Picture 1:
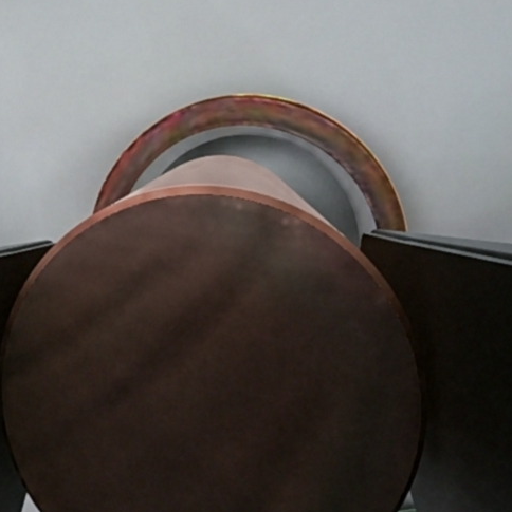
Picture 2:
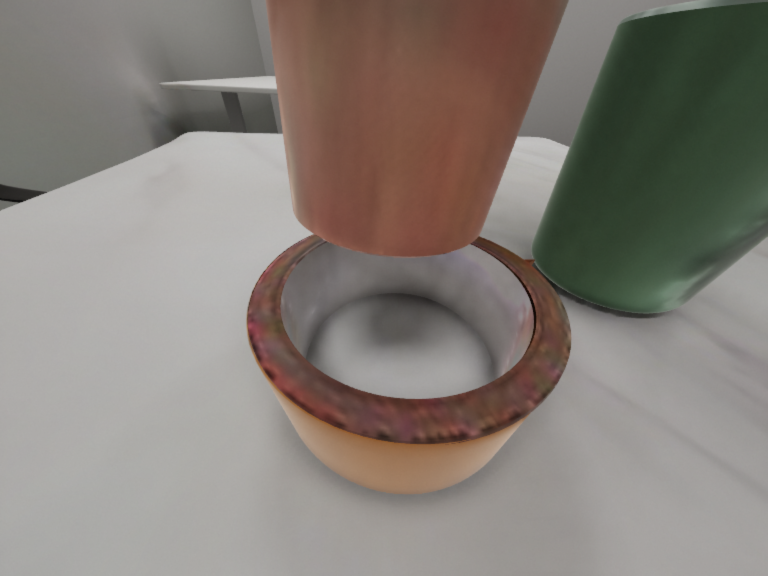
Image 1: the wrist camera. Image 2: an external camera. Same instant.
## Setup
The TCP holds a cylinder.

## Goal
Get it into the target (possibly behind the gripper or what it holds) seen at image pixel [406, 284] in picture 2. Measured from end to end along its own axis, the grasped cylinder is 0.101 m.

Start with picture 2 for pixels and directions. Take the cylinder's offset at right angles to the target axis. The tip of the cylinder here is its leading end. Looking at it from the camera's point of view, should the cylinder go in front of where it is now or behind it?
behind
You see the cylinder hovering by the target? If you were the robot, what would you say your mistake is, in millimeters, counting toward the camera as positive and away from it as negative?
+6.1 mm
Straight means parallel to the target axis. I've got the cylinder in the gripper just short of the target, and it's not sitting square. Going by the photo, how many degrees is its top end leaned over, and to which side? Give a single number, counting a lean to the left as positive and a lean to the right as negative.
-4°
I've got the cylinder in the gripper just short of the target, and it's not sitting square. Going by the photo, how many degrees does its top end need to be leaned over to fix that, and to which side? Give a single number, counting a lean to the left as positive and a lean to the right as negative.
4°
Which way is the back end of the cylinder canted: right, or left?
It's canted right.
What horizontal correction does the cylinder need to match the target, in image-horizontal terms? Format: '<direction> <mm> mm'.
right 6.6 mm
